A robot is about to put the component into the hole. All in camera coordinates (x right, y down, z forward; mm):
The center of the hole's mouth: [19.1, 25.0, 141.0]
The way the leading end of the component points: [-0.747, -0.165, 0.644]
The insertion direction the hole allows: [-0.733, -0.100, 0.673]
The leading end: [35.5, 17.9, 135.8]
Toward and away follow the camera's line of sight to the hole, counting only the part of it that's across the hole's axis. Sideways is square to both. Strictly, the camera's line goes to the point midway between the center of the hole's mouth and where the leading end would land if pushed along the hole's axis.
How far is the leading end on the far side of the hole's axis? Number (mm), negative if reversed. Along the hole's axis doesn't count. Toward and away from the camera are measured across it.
5.0
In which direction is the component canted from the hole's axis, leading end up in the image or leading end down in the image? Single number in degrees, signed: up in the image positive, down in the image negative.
3
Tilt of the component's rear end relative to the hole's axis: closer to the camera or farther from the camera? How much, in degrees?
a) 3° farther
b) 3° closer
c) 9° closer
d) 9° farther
a
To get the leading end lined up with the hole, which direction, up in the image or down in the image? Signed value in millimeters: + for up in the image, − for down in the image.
-10.1
